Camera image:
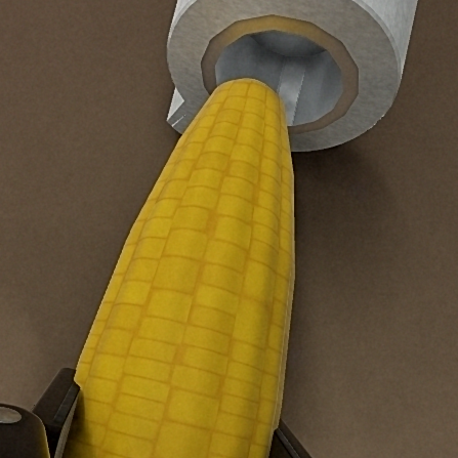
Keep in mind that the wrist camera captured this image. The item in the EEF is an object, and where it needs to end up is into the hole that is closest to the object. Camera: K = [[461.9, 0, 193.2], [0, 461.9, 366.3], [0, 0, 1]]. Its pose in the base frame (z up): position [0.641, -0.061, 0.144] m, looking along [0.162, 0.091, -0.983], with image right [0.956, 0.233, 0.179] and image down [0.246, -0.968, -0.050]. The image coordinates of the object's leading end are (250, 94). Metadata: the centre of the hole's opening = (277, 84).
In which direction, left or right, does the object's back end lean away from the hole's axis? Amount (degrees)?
0.0 degrees

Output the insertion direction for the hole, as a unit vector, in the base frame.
[0.00, 1.00, 0.00]

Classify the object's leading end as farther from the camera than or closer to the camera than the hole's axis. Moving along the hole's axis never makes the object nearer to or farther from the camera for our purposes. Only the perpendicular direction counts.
Farther

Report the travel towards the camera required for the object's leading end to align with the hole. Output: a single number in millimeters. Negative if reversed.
0.9

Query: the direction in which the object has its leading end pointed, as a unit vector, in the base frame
[0.00, 1.00, -0.03]

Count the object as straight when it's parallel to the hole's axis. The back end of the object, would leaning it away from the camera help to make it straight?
Yes

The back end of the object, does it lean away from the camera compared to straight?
No

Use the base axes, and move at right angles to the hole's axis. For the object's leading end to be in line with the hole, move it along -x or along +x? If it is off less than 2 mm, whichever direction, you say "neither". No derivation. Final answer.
+x

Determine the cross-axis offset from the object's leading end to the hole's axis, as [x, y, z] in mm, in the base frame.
[5.6, 0.0, 1.9]

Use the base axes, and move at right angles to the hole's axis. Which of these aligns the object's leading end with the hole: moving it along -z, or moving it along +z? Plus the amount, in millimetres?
+z, 1.9 mm

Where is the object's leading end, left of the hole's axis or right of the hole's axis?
Left

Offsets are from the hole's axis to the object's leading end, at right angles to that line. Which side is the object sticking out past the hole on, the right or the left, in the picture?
left
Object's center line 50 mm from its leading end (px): (205, 281)
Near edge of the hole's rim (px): (291, 32)

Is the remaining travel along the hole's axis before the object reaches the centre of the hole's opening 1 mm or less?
No
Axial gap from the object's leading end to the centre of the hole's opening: 3.6 mm
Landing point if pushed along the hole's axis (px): (254, 81)
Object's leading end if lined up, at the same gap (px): (274, 97)
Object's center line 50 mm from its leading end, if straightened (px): (205, 283)
